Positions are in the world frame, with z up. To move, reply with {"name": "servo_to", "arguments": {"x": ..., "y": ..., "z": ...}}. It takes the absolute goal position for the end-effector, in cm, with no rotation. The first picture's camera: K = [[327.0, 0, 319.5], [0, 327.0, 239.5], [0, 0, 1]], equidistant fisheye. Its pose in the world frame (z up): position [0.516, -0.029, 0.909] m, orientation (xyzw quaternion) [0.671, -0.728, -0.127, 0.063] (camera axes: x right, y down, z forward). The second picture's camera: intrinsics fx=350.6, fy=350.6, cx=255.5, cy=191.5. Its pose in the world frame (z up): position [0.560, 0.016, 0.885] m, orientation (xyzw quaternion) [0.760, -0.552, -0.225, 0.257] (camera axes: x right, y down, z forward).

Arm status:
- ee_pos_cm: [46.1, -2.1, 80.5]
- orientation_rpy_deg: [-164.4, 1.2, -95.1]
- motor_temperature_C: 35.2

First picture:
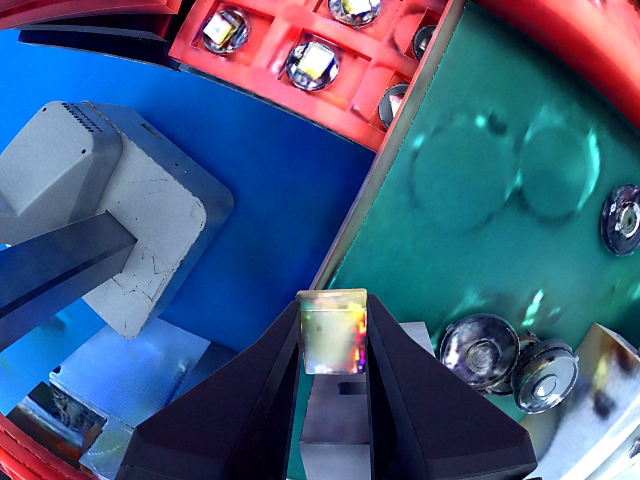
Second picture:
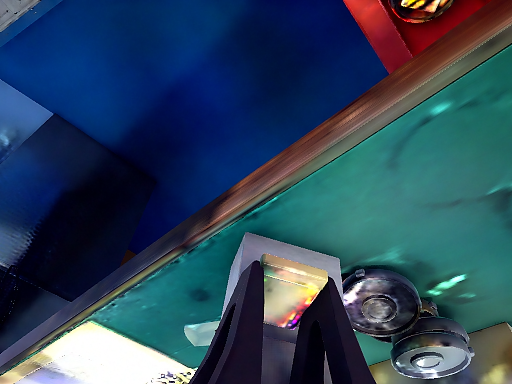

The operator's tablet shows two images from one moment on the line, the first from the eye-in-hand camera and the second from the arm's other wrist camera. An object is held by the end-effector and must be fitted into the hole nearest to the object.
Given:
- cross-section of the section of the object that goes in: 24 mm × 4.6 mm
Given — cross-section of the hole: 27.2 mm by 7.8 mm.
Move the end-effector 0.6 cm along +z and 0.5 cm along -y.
{"name": "servo_to", "arguments": {"x": 46.1, "y": -2.6, "z": 81.1}}

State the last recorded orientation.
[-164.4, 1.2, -95.1]

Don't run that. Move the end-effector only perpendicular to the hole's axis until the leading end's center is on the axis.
{"name": "servo_to", "arguments": {"x": 46.1, "y": -3.4, "z": 80.2}}
